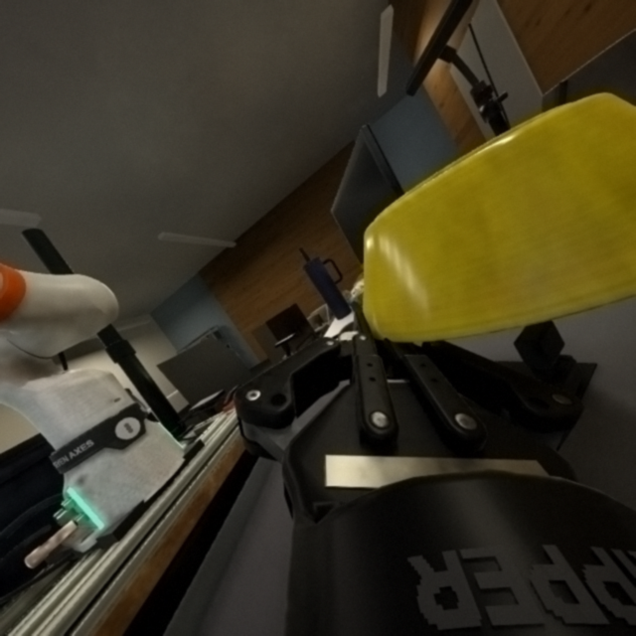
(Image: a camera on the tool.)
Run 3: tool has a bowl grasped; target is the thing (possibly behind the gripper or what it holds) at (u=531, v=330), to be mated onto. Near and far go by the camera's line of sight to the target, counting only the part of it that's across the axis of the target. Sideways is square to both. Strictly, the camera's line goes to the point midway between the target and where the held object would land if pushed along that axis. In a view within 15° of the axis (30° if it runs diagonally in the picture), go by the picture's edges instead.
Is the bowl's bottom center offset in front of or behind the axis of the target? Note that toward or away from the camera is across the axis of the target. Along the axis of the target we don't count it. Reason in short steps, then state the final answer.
Bottom at (489, 276), target at (531, 330)
Gap along the axis ≈ 54.7 mm
Pushed straight on, it lands at (528, 345)
Its miss has a component of 13.8 px toward the viewer
Scale that way ≈ 0.76 px/mm
Offset = 13.8 / 0.76 = 18.2 mm
Final answer: in front

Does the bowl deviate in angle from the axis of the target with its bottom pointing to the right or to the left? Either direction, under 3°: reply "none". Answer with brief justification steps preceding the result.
Bottom at (489, 276)
50 mm back along its center line: (462, 203)
If it were straight, that would be at (451, 209)
The difference has a component of 12.0 px to the right
At about 2.0 px/mm, that's 12.0 / 2.0 = 6.0 mm
Its top leans asin(6.0 / 50) = 7° that way, so its bottom points to the left
Final answer: left

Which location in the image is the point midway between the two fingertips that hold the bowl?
(364, 323)

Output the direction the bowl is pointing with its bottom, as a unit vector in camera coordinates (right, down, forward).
[0.43, 0.89, 0.12]
